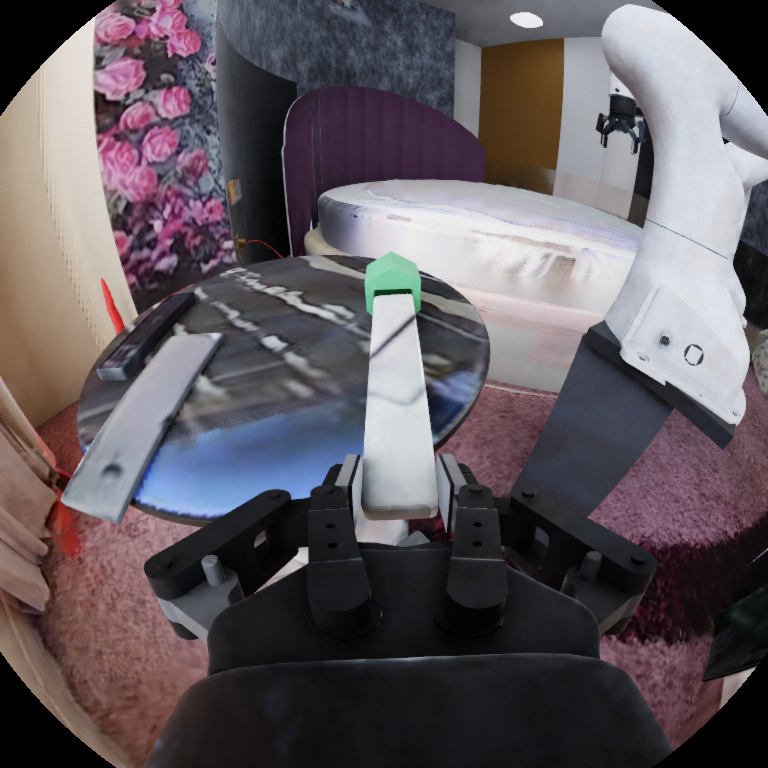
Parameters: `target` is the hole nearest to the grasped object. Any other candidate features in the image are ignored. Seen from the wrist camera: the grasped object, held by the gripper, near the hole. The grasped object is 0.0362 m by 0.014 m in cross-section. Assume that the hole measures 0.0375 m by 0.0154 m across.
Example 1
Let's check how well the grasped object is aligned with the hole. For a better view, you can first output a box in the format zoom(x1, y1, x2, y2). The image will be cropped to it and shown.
zoom(340, 270, 480, 410)
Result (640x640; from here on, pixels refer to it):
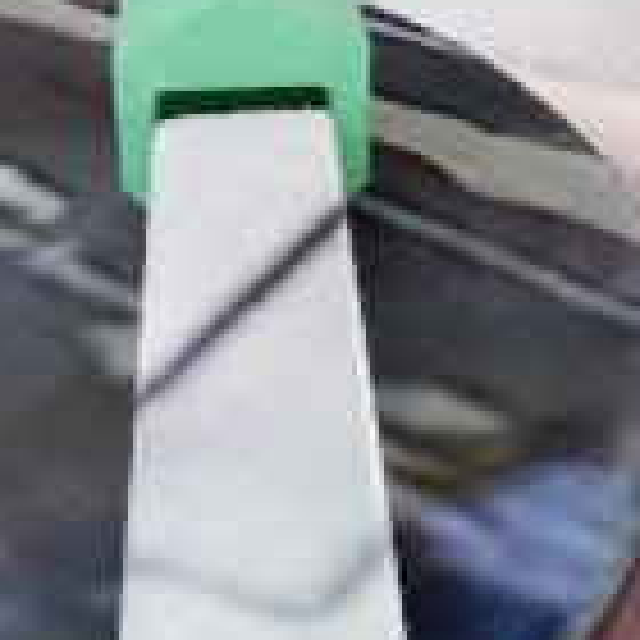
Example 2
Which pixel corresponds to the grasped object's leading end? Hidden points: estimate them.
(244,138)
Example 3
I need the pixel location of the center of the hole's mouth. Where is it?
(243,121)
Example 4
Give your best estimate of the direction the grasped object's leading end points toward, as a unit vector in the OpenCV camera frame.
[0.01, -0.66, 0.75]
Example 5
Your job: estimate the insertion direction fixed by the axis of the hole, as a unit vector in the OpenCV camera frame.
[0.00, -0.64, 0.77]
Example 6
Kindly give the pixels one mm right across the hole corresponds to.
4.8
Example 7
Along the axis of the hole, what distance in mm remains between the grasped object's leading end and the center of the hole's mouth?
2.8 mm
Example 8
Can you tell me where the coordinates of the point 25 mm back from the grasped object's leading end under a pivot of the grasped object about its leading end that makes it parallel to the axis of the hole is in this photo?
(248,193)
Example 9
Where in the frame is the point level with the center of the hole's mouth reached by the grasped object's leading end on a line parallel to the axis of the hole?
(244,133)
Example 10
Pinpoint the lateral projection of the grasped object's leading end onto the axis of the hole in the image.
(244,126)
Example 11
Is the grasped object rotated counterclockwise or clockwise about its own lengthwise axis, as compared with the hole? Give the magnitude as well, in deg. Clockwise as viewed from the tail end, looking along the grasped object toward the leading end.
Counterclockwise, 2 deg
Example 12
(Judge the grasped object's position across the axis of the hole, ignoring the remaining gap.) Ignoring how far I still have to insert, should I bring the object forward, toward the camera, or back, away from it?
I should bring it forward.
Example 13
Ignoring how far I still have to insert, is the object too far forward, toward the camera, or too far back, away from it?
It's too far back.
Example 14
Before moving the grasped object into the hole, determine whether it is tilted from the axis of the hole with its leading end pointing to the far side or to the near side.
Near side
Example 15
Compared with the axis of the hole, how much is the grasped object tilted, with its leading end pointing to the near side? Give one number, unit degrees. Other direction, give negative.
2
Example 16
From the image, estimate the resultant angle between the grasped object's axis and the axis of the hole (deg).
2 deg
